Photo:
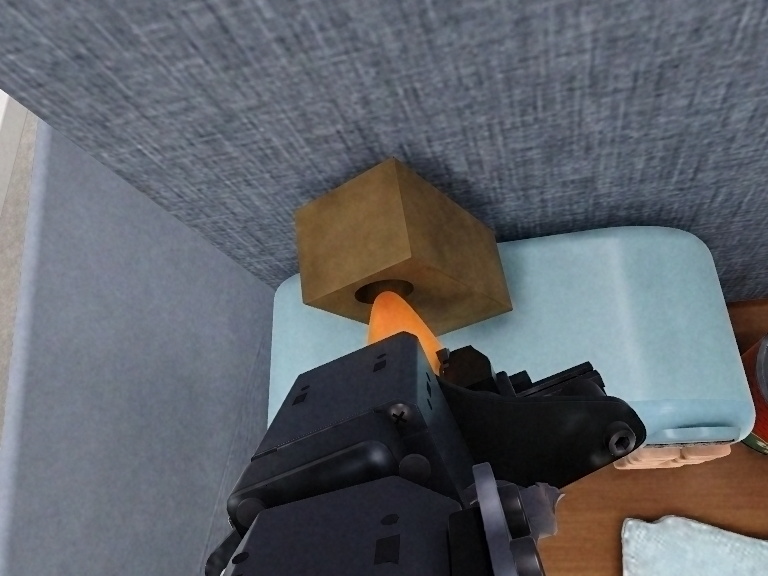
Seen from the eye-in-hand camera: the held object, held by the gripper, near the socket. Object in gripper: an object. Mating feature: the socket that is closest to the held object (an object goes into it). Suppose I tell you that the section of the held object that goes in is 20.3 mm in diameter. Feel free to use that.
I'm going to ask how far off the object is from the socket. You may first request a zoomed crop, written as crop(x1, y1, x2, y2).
crop(300, 220, 430, 350)
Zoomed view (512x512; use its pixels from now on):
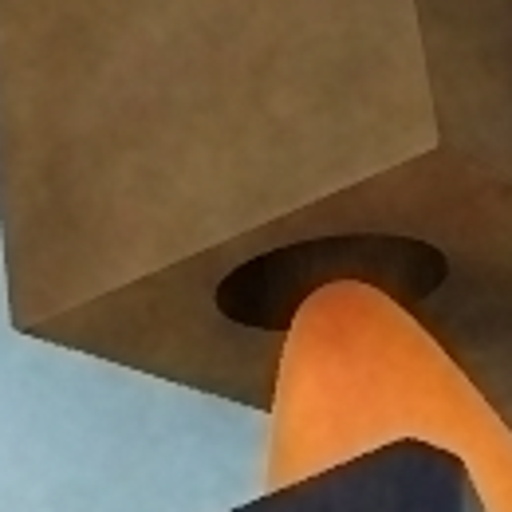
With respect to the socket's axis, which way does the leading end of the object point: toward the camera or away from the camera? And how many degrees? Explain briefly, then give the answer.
If it were straight, the object would be seen about 67° from end-on
It's seen about 67° from end-on
Its tail end leans 67 - 67 = 0°
So: 0 deg
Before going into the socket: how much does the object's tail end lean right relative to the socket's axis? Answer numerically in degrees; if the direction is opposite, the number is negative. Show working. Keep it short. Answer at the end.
Leading end at x=331, y=285
10 mm back along its center line: x=362, y=388
If it were straight, that would be at x=348, y=392
The difference has a component of 14.5 px right
At about 11.69 px/mm, that's 14.5 / 11.69 = 1.2 mm
Its tail end leans asin(1.2 / 10) = 7° that way, so its leading end points left
So: 7
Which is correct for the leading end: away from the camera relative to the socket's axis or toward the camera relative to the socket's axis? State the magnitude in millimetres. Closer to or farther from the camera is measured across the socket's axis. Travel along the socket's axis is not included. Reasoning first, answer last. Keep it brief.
Leading end at x=331, y=285, socket at x=331, y=284
Gap along the axis ≈ 3.6 mm
Pushed straight in, it lands at x=326, y=248
Its miss has a component of 36.7 px toward the camera
Scale that way ≈ 4.38 px/mm
Offset = 36.7 / 4.38 = 8.4 mm
So: Toward, 8.4 mm
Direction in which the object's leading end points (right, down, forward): [-0.26, -0.88, 0.40]
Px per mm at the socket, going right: 10.9
